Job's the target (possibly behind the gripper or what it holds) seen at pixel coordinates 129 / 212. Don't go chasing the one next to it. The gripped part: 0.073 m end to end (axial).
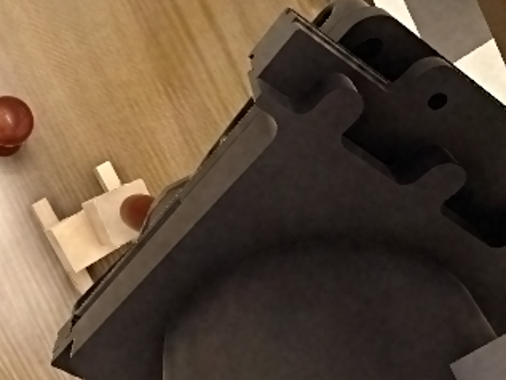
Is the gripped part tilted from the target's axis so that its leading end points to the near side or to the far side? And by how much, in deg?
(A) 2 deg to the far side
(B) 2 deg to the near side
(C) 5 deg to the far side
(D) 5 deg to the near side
C

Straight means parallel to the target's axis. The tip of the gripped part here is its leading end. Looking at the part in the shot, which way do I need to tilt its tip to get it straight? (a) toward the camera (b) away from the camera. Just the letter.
a

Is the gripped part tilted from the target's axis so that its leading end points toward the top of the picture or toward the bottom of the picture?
up

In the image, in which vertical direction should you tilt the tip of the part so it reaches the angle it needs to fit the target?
Down

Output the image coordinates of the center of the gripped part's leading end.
[134, 210]

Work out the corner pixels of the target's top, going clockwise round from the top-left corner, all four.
[93, 199], [143, 177], [163, 224], [114, 247]

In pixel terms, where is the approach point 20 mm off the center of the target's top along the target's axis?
[141, 209]

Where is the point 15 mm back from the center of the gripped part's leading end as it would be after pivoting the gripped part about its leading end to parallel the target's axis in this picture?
[144, 208]

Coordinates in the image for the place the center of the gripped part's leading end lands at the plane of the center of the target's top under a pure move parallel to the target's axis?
[129, 211]

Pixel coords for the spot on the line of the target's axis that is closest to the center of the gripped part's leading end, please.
[134, 211]
